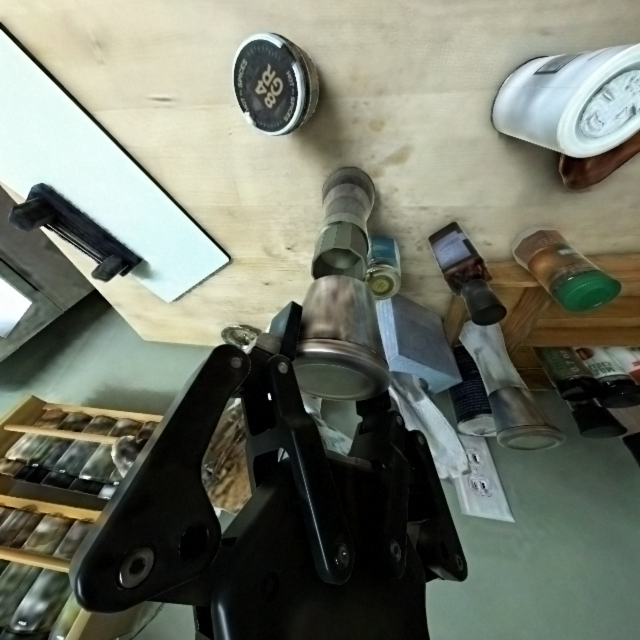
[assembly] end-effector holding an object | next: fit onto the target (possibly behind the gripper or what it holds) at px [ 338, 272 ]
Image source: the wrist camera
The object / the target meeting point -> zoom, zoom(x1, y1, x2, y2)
zoom(240, 200, 480, 440)
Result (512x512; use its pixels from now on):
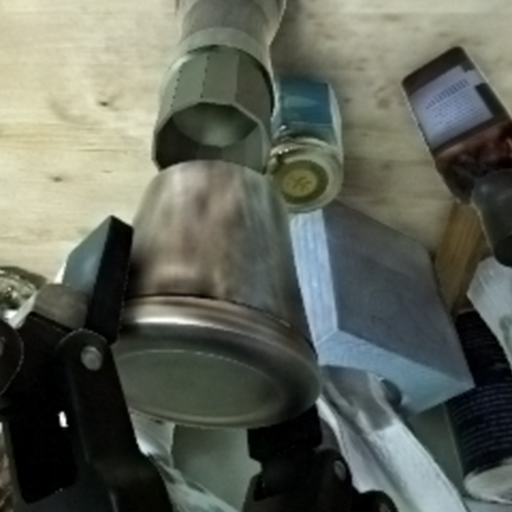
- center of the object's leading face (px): (213, 213)
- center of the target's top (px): (210, 153)
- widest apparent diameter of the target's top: 119 px
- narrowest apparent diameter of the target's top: 101 px
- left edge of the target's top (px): (150, 148)
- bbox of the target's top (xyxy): [151, 98, 270, 200]
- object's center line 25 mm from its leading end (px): (205, 275)
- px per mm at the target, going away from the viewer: 2.4
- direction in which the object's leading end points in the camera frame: [0.14, -0.79, 0.59]
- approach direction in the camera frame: [0.12, -0.71, 0.69]
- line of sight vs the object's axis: 48°
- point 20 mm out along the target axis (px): (206, 188)
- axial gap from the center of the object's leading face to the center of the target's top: 24 mm
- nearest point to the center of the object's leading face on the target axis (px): (205, 196)
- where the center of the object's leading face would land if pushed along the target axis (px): (217, 170)
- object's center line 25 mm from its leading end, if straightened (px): (207, 269)
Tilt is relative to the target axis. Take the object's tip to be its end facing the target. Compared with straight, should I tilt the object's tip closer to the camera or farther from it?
Farther from the camera.
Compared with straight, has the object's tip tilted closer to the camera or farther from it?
Closer to the camera.
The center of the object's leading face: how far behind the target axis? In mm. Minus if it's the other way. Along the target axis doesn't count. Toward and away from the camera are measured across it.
+7
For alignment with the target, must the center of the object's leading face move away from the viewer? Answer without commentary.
no
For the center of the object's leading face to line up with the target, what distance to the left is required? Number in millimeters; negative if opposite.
+3
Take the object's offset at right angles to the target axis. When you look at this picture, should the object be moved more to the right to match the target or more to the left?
left
